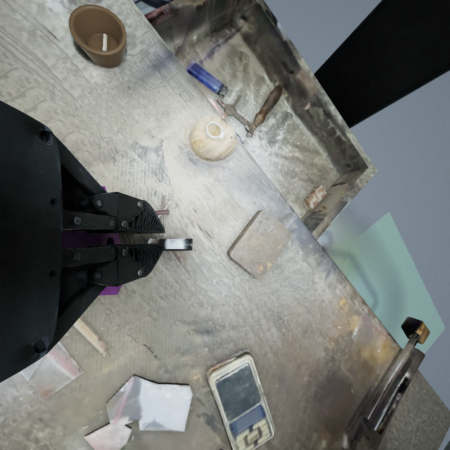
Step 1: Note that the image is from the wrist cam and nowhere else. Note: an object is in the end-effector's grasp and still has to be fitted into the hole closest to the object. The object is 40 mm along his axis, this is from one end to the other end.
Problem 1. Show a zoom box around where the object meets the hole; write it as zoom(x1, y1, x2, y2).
zoom(90, 180, 200, 290)
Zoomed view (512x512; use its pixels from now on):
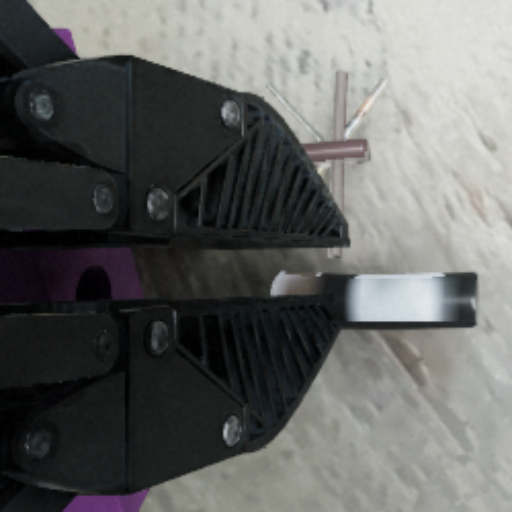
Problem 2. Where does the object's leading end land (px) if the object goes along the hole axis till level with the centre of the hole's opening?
[108, 300]
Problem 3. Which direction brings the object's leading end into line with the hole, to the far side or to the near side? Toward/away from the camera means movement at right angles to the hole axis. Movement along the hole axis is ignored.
Near side
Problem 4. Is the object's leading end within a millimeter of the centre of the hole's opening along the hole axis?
No
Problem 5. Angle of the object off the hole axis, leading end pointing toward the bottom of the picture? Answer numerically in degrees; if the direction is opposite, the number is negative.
-1
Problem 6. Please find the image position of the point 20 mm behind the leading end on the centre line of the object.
[377, 299]
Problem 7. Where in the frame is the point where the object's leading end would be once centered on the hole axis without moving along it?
[268, 298]
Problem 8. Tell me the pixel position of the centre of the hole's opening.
[94, 300]
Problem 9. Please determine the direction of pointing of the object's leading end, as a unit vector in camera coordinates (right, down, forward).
[-1.00, -0.01, -0.03]
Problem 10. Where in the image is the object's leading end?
[276, 299]
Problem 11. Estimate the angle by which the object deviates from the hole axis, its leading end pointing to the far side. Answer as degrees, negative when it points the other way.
3
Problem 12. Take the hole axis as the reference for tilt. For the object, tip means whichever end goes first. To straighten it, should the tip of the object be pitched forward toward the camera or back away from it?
The tip should be pitched forward toward the camera.
